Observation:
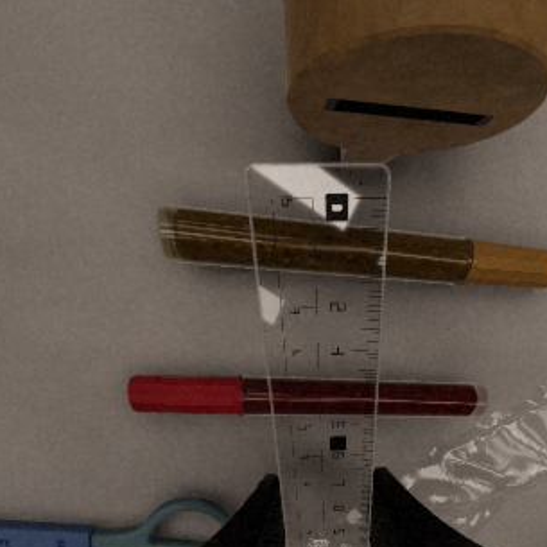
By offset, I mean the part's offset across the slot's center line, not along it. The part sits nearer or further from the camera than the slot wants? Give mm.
Nearer, 11.0 mm.

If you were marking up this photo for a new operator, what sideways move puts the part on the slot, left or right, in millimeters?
Right, 17.8 mm

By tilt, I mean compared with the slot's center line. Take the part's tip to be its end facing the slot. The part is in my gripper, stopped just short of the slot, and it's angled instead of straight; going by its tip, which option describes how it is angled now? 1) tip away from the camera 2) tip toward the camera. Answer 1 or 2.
2

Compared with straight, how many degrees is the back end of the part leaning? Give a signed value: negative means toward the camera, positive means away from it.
+5.2°

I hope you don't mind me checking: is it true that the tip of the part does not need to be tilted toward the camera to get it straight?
Yes
